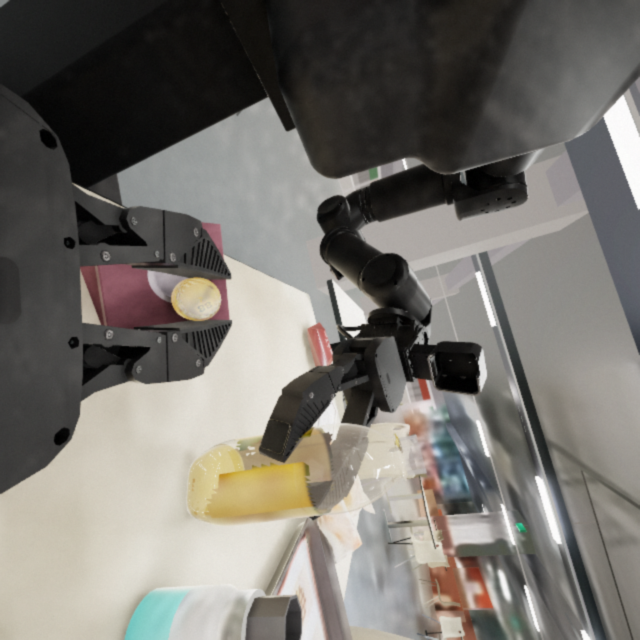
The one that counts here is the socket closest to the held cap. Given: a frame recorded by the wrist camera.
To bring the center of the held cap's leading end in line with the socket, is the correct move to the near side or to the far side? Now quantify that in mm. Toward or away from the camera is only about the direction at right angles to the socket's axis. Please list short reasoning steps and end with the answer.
Leading end at (194, 299), socket at (179, 276)
Gap along the axis ≈ 13.0 mm
Pushed straight in, it lands at (189, 299)
Its miss has a component of 7.2 px to the far side
Scale that way ≈ 1.4 px/mm
Offset = 7.2 / 1.4 = 5.1 mm
=> 5.1 mm to the near side

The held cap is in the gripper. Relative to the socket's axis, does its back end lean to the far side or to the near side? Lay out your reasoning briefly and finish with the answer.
If it were straight, the held cap would be seen about 17° from end-on
It's seen about 11° from end-on
Its back end leans 17 - 11 = 6° to the near side, so its leading end points to the far side
=> Near side

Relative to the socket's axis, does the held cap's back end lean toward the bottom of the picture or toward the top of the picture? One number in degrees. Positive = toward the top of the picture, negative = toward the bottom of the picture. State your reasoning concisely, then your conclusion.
Leading end at (194, 299)
10 mm back along its center line: (197, 299)
If it were straight, that would be at (199, 299)
The difference has a component of 0.2 px toward the top of the picture
At about 1.42 px/mm, that's 0.2 / 1.42 = 0.1 mm
Its back end leans asin(0.1 / 10) = 1° that way, so its leading end points toward the bottom of the picture
=> 1

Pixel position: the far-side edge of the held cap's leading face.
(216, 297)

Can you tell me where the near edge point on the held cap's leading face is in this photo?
(171, 301)

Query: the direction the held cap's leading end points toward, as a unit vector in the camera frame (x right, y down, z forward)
[-0.57, -0.07, 0.82]

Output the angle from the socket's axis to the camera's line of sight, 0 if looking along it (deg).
15

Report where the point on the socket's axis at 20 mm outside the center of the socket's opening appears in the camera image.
(187, 275)
